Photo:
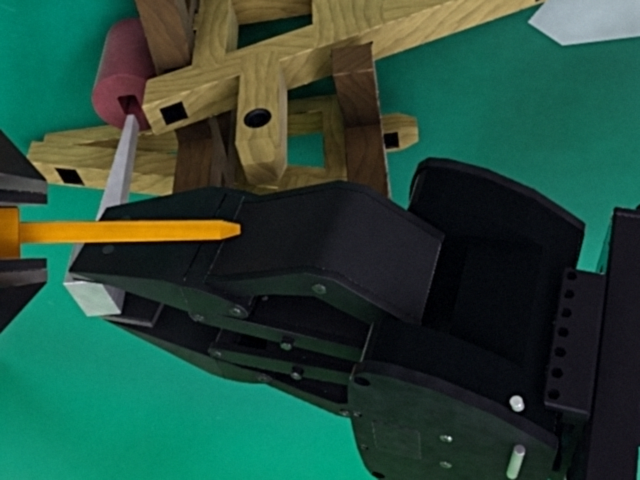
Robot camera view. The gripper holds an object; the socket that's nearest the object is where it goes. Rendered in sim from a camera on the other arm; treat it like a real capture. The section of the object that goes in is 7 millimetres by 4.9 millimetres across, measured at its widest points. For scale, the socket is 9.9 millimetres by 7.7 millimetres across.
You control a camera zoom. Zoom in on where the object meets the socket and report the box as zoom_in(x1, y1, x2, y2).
zoom_in(70, 70, 190, 190)
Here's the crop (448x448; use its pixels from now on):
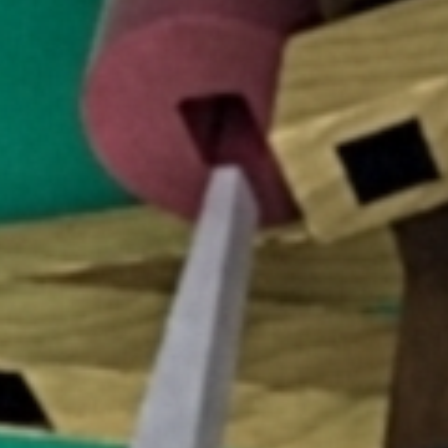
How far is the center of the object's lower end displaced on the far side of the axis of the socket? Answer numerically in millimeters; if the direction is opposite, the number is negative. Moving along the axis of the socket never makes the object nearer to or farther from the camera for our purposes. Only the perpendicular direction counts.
5.5
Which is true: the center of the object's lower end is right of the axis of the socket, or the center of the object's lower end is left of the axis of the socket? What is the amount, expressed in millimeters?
right, 2.5 mm
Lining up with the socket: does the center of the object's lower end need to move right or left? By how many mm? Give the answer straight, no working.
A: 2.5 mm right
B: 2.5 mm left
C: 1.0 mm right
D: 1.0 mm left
B
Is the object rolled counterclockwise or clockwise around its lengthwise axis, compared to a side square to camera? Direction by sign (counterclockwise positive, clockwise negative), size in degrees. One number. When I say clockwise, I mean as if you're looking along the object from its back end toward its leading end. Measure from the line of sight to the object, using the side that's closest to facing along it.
29
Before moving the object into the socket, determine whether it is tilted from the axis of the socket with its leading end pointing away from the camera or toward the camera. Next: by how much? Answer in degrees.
toward, 1 deg
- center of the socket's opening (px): (223, 130)
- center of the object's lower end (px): (237, 187)
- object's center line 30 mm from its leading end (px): (190, 392)
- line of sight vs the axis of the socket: 43 deg
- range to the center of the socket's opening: 31.2 cm
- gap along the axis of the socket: 2.3 mm
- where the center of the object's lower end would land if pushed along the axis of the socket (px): (240, 172)
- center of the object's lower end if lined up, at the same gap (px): (221, 144)
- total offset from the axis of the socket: 6.1 mm
